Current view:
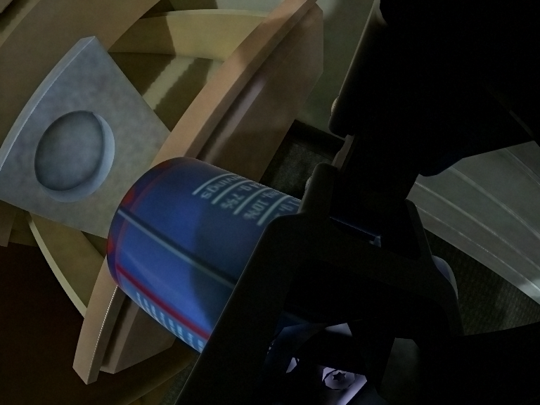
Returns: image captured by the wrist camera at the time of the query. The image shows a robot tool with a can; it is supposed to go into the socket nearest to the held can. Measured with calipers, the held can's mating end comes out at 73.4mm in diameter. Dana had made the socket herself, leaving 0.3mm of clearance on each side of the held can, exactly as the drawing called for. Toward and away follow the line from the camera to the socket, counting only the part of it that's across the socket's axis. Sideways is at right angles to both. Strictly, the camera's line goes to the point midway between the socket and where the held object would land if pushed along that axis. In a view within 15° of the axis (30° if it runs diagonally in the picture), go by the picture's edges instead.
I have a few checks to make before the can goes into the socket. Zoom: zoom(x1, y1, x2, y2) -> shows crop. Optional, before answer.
zoom(20, 80, 310, 370)
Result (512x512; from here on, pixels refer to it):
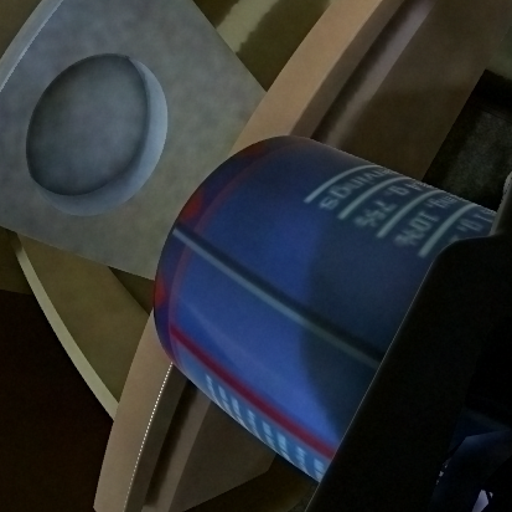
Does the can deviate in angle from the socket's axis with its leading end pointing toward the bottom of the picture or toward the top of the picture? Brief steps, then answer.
Leading end at (262, 265)
30 mm back along its center line: (349, 317)
If it were straight, that would be at (348, 322)
The difference has a component of 4.8 px toward the top of the picture
At about 4.02 px/mm, that's 4.8 / 4.02 = 1.2 mm
Its tail end leans asin(1.2 / 30) = 2° that way, so its leading end points toward the bottom of the picture
So: Down
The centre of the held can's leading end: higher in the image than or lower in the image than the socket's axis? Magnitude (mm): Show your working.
Leading end at (262, 265), socket at (101, 138)
Gap along the axis ≈ 112.8 mm
Pushed straight in, it lands at (102, 137)
Its miss has a component of 1.7 px toward the top of the picture
Scale that way ≈ 2.26 px/mm
Offset = 1.7 / 2.26 = 0.8 mm
So: Higher, 0.8 mm
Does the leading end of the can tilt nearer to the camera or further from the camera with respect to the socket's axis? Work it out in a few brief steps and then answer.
Leading end at (262, 265)
30 mm back along its center line: (349, 317)
If it were straight, that would be at (348, 322)
The difference has a component of 1.8 px nearer to the camera
At about 1.36 px/mm, that's 1.8 / 1.36 = 1.3 mm
Its tail end leans asin(1.3 / 30) = 2° that way, so its leading end points further from the camera
So: Further
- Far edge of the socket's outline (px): (147, 179)
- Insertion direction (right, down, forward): [-0.87, -0.42, 0.26]
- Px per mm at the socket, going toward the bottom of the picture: 2.3
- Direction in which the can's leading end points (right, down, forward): [-0.88, -0.37, 0.29]
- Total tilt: 3°
